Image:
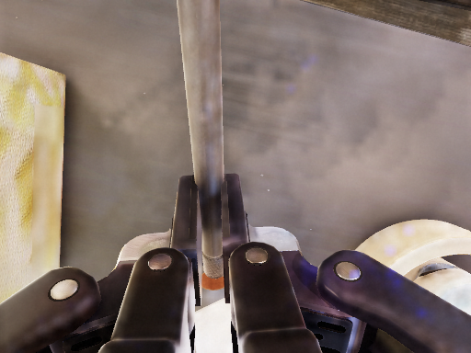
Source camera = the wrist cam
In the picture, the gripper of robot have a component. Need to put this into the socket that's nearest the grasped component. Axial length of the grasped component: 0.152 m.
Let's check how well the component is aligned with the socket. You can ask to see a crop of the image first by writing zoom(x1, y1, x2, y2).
zoom(150, 190, 300, 340)
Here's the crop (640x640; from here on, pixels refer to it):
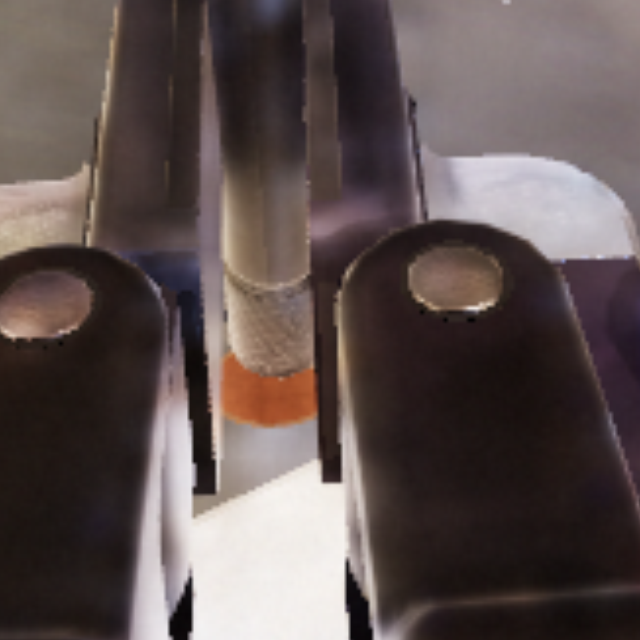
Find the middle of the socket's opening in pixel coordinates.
[276, 381]
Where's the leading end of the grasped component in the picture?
[277, 342]
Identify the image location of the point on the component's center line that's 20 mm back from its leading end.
[270, 214]
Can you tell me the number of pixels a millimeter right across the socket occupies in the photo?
10.2
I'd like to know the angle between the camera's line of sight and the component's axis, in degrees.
33
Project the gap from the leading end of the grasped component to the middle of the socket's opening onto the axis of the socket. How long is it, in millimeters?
4.6 mm
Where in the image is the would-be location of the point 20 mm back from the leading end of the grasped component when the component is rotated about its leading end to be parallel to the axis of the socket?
[263, 159]
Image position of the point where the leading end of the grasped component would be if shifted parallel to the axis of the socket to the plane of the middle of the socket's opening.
[281, 382]
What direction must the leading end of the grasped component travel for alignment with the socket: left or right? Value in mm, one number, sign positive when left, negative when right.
+0.4
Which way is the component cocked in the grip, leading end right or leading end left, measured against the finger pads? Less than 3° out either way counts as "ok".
ok
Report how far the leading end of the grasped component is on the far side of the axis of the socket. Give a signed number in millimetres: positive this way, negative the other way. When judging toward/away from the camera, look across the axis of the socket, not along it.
-0.3
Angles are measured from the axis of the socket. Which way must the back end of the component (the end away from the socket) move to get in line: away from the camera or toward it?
Away from the camera
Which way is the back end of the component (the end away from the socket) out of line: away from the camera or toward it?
Toward it
